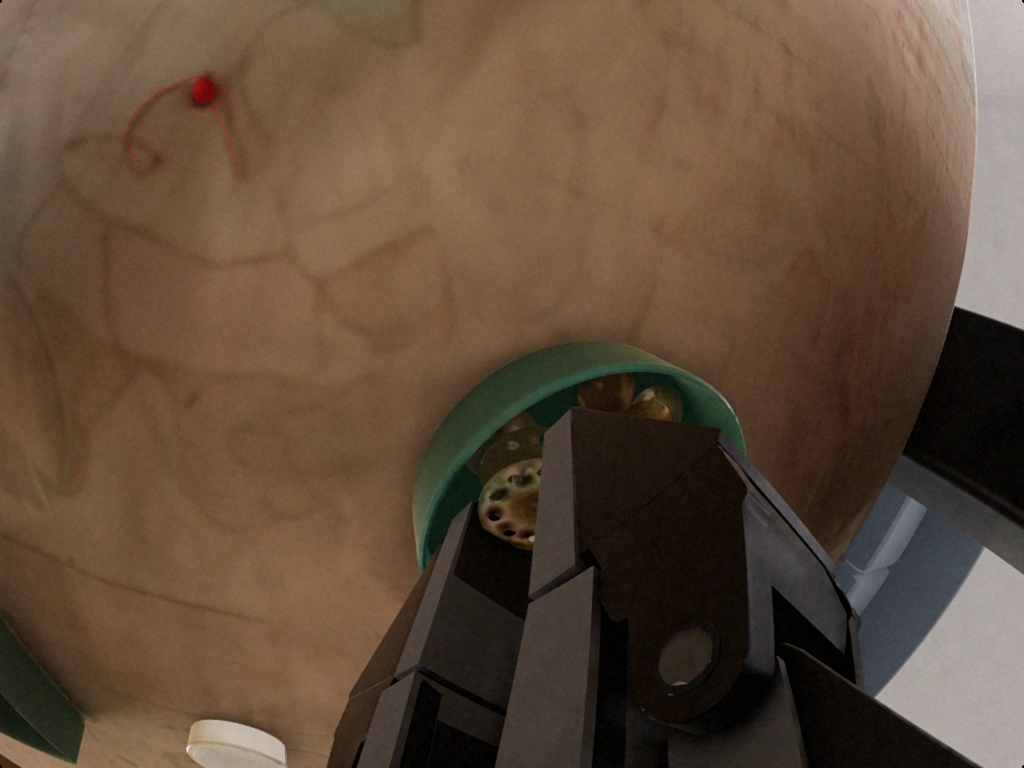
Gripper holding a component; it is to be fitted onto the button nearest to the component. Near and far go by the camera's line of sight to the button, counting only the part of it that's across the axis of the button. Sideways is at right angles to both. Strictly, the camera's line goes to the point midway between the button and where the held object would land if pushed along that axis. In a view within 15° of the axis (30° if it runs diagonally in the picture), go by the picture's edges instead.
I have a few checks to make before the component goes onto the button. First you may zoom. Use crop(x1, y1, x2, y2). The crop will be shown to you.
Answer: crop(430, 380, 620, 570)
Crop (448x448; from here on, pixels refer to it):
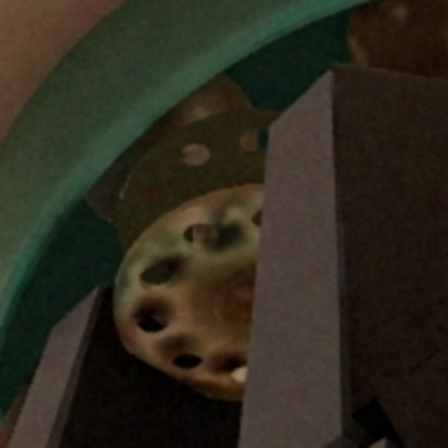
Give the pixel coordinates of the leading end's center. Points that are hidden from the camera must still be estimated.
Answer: [245, 216]
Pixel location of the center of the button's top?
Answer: [170, 156]
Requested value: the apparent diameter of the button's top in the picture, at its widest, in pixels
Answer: 193
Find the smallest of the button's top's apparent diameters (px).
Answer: 162
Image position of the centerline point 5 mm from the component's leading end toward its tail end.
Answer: [249, 256]
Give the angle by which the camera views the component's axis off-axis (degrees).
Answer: 38
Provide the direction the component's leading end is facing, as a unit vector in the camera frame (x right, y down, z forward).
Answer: [-0.03, -0.44, 0.90]
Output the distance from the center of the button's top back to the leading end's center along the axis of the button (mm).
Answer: 14.5
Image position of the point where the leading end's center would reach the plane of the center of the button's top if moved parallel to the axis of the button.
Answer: [192, 137]
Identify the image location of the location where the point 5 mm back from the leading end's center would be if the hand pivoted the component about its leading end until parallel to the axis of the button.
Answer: [267, 249]
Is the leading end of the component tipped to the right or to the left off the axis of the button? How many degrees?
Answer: 16° right
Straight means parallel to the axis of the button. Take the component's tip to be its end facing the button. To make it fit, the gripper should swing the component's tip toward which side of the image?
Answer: Left
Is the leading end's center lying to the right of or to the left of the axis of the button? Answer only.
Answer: right
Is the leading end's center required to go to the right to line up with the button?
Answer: no
